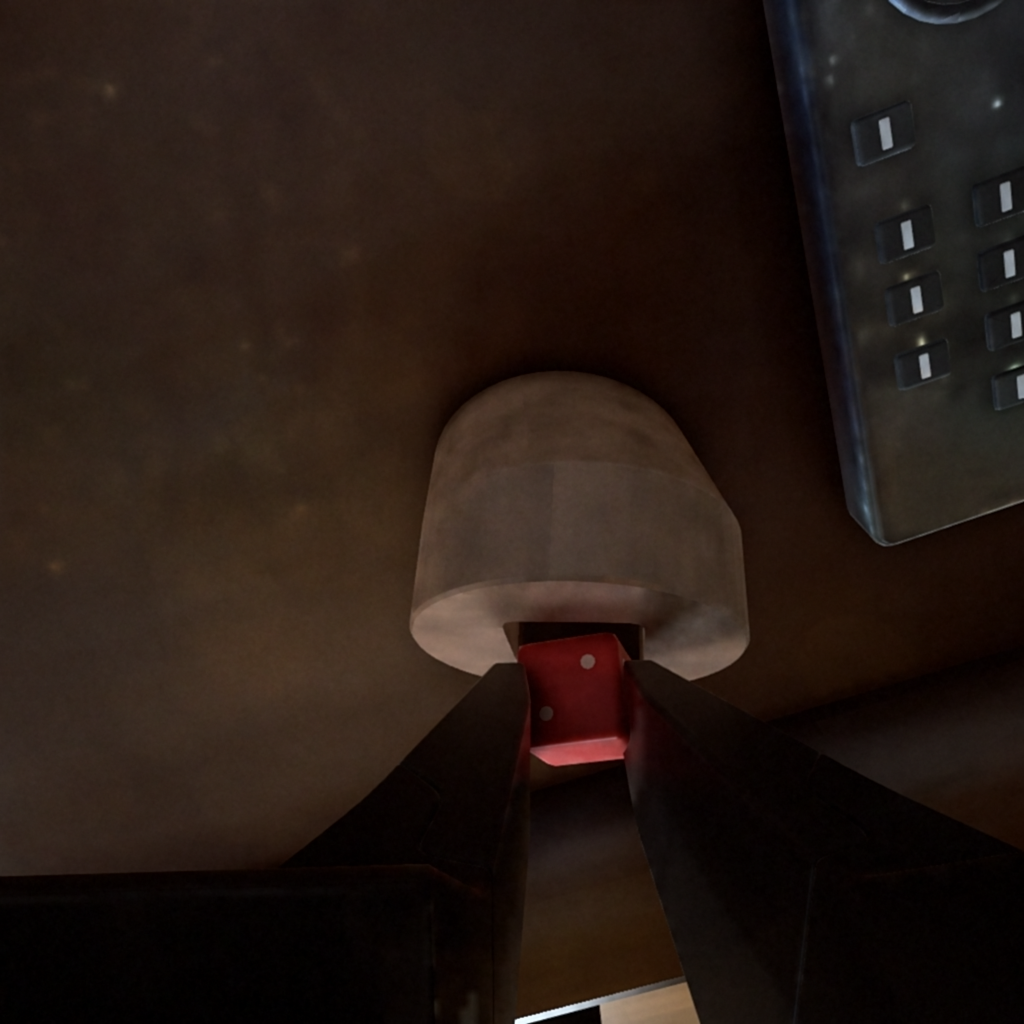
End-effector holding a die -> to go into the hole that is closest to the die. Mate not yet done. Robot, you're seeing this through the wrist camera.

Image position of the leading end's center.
[576, 650]
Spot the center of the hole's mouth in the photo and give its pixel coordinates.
[576, 645]
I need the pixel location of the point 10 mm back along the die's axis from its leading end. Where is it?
[582, 722]
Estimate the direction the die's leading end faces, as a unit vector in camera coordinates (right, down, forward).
[-0.04, -0.87, 0.48]
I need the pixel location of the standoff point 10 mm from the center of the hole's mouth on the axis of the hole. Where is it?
[574, 716]
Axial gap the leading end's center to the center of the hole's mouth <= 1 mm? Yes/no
yes
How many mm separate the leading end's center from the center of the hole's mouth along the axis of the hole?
1 mm
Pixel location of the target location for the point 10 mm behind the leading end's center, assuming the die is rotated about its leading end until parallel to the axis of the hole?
[574, 722]
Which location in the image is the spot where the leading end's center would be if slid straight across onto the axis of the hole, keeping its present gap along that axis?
[575, 651]
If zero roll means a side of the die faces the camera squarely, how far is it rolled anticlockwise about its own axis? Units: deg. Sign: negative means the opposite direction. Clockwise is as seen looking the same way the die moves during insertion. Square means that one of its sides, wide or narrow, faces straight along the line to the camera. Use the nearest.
13
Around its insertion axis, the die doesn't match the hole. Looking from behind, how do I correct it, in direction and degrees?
Clockwise by 10°
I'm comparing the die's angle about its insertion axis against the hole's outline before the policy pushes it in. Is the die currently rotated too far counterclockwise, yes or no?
Yes.
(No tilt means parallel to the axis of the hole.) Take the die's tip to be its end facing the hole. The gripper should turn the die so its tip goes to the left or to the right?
So the tip goes to the right.
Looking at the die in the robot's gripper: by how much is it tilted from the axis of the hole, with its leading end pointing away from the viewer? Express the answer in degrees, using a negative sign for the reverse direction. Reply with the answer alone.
1
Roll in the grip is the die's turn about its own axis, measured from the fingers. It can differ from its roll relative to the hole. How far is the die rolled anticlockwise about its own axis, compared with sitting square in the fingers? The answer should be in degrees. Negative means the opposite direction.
20
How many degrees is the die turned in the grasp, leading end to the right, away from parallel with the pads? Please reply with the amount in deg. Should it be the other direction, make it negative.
-1
